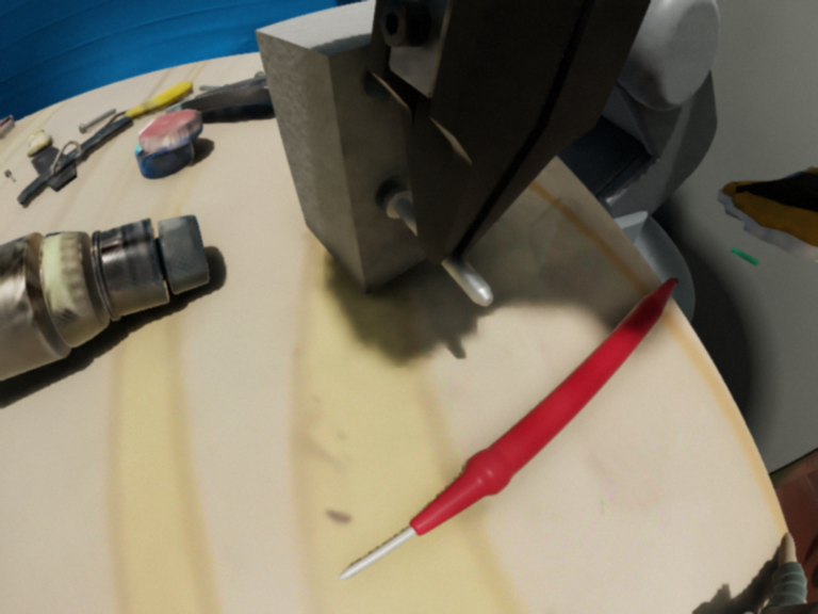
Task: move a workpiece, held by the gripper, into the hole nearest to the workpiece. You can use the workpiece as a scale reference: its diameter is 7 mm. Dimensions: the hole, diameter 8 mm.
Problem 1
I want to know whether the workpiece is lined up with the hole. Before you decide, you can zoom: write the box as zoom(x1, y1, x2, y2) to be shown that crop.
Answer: zoom(330, 150, 520, 340)
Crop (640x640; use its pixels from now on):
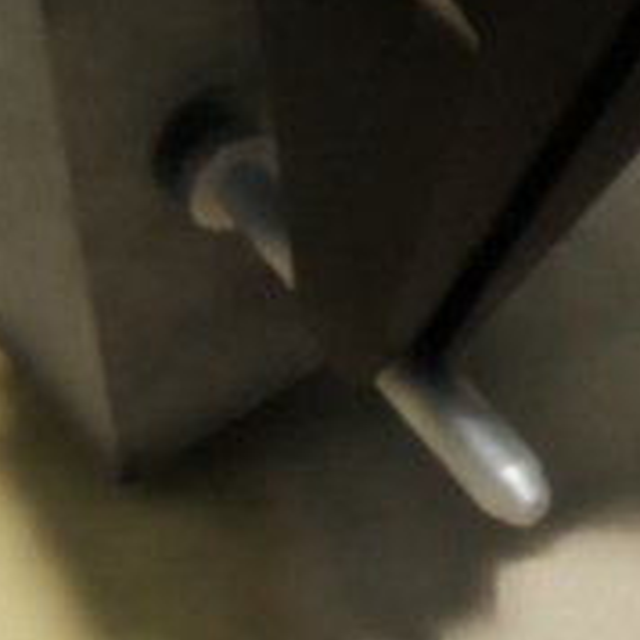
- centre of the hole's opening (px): (203, 148)
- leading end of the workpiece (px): (217, 160)
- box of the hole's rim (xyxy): [151, 93, 252, 200]
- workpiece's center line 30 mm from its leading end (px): (512, 486)
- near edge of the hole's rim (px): (171, 121)
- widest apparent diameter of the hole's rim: 125 px
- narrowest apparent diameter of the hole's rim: 80 px
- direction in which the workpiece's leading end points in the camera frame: [-0.52, -0.71, 0.48]
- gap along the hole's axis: 2.2 mm
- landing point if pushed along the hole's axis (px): (197, 143)
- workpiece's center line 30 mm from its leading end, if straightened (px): (560, 460)
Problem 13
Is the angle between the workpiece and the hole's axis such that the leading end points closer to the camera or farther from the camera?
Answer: farther
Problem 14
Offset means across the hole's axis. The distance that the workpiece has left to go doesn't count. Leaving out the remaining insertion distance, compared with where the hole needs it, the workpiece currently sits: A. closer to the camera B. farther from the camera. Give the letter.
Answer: A
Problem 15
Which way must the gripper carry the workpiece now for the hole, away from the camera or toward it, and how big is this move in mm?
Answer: Away from the camera, 0.7 mm.
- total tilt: 7°
